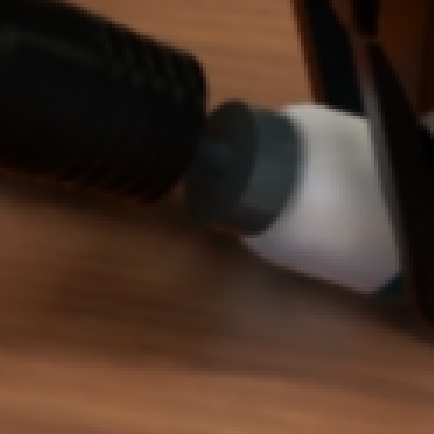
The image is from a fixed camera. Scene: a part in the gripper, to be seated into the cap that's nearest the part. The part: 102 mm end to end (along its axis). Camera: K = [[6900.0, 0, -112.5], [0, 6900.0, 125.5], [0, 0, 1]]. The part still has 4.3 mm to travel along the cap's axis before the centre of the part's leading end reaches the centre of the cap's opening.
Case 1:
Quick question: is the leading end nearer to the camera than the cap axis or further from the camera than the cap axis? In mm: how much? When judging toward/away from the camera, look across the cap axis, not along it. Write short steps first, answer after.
Leading end at [189, 152], cap at [162, 128]
Gap along the axis ≈ 4.3 mm
Pushed straight in, it lands at [152, 141]
Its miss has a component of 5.6 px further from the camera
Scale that way ≈ 5.25 px/mm
Offset = 5.6 / 5.25 = 1.1 mm
=> 1.1 mm further
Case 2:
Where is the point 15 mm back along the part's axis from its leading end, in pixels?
[314, 190]
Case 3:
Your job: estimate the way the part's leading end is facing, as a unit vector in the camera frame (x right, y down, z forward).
[-0.84, -0.25, -0.48]
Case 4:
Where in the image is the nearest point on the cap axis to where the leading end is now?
[199, 139]
